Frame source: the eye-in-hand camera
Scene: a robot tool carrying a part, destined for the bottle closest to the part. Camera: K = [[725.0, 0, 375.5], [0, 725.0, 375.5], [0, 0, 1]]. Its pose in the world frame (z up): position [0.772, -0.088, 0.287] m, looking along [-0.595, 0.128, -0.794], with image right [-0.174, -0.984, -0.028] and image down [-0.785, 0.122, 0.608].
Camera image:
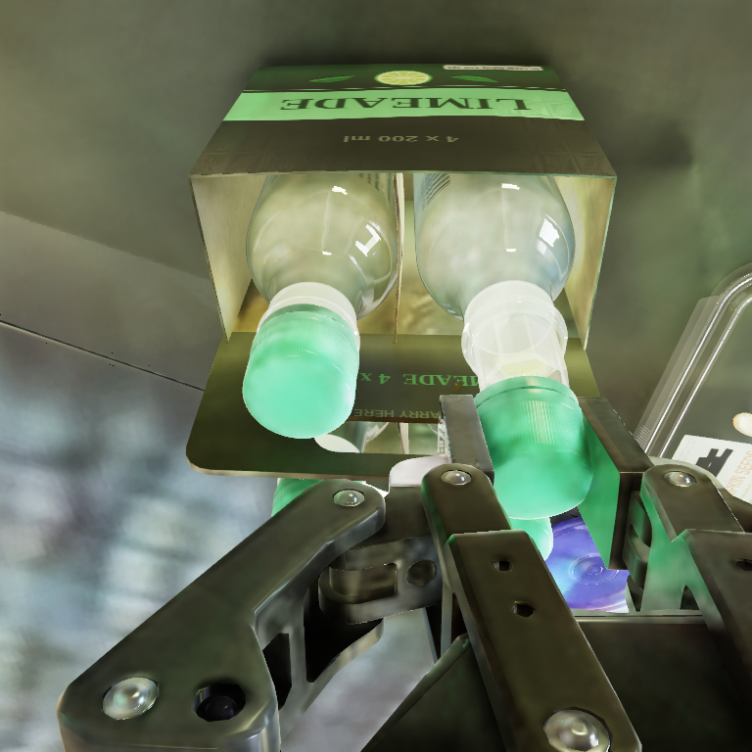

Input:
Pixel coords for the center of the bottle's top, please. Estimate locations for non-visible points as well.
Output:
(524, 390)
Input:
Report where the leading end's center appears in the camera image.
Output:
(522, 413)
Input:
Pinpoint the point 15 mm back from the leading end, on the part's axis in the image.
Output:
(530, 466)
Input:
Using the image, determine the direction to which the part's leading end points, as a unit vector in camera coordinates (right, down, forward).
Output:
[0.01, -0.72, 0.69]
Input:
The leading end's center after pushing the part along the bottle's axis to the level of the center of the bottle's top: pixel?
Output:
(520, 407)
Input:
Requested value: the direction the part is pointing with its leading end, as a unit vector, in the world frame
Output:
[0.15, -0.01, -0.99]
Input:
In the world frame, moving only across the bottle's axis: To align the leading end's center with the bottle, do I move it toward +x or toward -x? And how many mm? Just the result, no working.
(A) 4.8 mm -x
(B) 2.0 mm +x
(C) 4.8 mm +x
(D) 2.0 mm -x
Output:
C
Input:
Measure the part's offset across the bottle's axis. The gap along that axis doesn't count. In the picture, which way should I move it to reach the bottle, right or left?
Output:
right
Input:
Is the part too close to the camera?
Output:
No.
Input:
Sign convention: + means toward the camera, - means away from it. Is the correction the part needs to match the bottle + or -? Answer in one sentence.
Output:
The correction is +.
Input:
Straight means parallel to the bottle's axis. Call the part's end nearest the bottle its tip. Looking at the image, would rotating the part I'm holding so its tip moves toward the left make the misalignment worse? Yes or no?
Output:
No
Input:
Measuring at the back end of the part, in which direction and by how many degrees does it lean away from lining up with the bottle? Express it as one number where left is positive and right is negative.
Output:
+1.6°
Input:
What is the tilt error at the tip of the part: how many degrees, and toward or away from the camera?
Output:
8.7° toward the camera
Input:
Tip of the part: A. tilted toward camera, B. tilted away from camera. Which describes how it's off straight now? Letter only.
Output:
A
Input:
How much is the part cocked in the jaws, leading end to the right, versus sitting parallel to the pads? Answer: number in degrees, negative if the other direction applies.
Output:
0.3
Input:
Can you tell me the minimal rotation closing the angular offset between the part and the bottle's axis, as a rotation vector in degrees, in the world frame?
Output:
[1, 9, 0]
